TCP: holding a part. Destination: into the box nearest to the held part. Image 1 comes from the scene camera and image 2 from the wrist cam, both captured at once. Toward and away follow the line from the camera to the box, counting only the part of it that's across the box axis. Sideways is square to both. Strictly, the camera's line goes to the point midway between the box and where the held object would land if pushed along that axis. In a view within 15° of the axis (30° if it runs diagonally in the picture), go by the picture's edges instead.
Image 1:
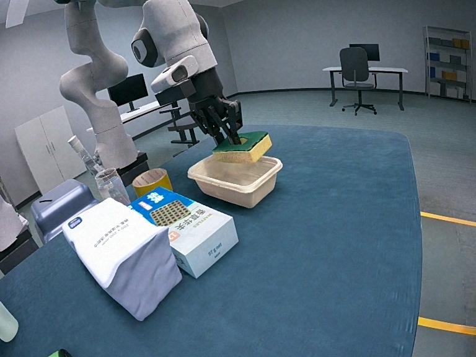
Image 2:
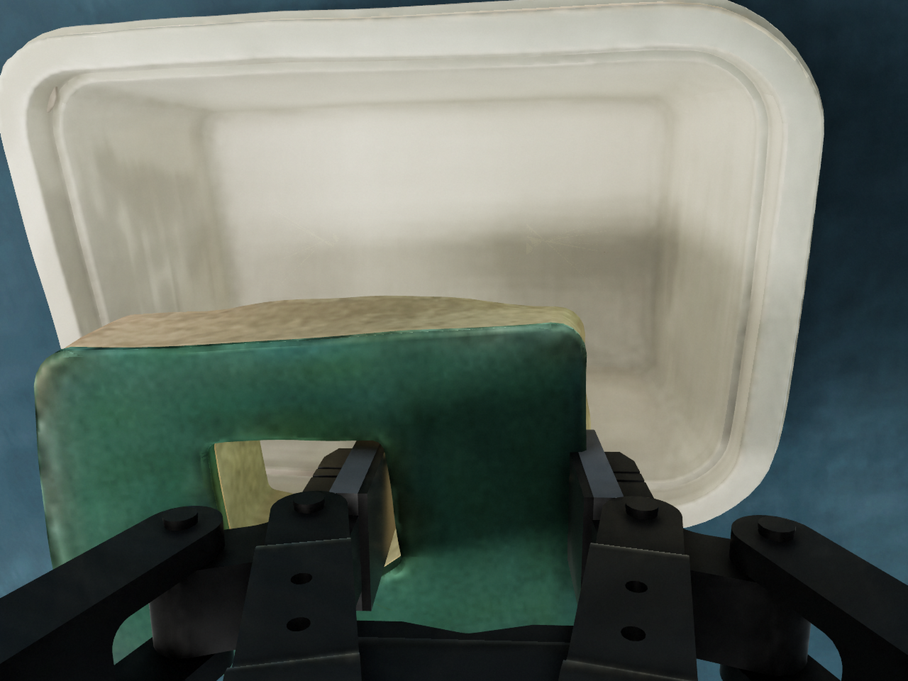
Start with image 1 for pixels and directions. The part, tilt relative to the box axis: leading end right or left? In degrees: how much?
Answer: Right, 11.7°

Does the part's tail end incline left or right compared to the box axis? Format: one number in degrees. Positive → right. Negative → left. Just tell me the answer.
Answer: -11.7

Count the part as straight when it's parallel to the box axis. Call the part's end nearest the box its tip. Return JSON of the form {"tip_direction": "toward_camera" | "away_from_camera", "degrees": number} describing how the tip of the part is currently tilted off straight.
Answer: {"tip_direction": "away_from_camera", "degrees": 3.6}

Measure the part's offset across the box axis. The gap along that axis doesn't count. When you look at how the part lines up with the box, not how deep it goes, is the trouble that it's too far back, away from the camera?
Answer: Yes

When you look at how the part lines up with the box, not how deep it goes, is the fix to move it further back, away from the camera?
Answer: No
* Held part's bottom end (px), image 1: (242,153)
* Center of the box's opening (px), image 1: (231,166)
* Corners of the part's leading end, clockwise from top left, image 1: (213,162), (234,144), (273,144), (253,165)
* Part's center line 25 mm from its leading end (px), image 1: (238,143)
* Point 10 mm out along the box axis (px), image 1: (231,161)
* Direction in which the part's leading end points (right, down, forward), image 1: [0.37, 0.78, 0.50]
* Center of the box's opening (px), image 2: (389,304)
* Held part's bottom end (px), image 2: (350,449)
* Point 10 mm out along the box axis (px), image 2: (379,319)
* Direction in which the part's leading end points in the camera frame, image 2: [0.05, -0.21, 0.98]
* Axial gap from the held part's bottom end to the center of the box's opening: 17.0 mm
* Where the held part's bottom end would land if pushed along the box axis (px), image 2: (369,414)
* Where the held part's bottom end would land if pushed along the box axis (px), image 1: (244,160)
